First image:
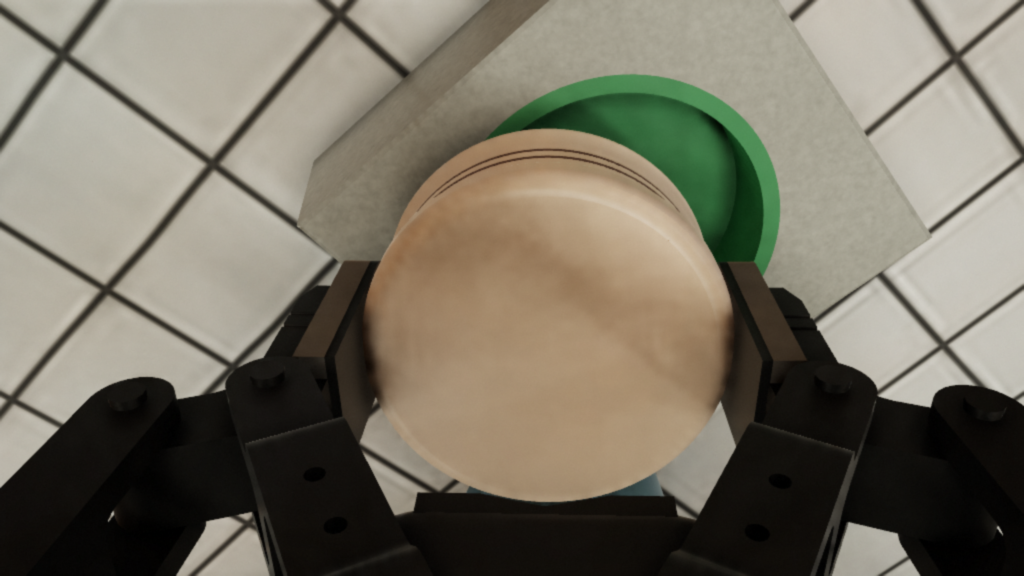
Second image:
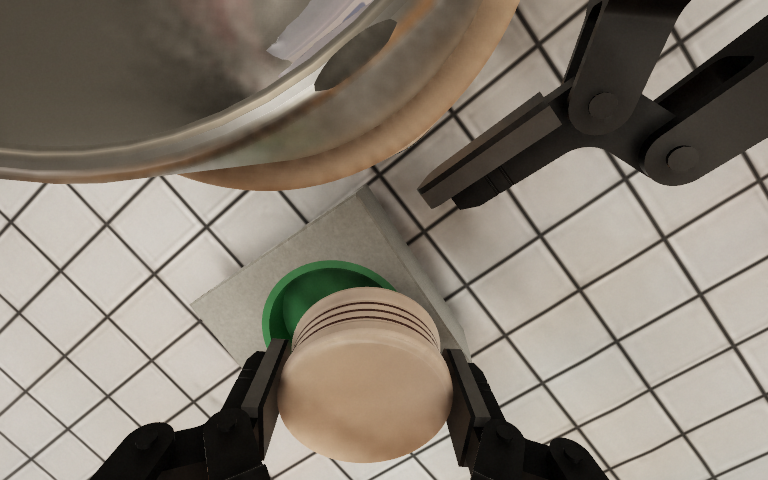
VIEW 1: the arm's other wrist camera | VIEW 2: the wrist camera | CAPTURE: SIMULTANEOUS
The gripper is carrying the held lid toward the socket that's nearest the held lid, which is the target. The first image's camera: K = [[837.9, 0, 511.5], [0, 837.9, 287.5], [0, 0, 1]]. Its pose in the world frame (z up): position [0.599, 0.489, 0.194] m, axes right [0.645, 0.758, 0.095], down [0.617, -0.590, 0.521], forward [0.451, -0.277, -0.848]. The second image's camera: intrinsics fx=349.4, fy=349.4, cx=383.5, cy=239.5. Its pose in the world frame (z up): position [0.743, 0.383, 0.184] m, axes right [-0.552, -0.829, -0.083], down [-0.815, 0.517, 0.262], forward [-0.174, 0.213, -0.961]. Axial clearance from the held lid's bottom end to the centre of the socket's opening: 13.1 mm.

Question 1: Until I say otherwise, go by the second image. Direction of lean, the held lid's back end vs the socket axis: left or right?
Right

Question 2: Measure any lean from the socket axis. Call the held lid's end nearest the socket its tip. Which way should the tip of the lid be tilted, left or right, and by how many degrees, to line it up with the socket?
Right, 9 degrees

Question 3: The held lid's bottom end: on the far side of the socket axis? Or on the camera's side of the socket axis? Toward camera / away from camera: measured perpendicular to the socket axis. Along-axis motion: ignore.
Camera's side

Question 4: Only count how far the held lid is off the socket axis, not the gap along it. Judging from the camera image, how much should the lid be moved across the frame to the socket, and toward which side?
15.6 mm toward the left

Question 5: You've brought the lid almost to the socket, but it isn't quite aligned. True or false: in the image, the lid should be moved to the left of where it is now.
True

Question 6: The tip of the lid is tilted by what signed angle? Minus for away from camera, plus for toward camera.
+6°

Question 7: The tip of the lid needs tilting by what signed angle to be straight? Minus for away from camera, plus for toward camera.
-6°
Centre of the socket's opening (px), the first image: [613, 241]
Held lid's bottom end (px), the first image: [547, 284]
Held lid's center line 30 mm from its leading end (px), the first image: [546, 356]
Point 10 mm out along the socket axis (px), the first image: [623, 264]
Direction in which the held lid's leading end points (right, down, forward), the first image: [0.04, -0.41, 0.91]
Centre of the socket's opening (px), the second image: [336, 333]
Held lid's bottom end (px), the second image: [366, 349]
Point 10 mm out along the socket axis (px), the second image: [331, 344]
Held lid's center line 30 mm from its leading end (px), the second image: [365, 406]
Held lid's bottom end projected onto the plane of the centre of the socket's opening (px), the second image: [370, 334]
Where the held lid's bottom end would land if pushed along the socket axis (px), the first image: [539, 253]

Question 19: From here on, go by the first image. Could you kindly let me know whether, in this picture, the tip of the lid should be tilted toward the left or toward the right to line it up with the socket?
The tip should be tilted toward the left.

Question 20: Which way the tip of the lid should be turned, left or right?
It should be turned to the left.

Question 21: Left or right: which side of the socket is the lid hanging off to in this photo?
left

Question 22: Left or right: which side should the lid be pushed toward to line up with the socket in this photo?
right
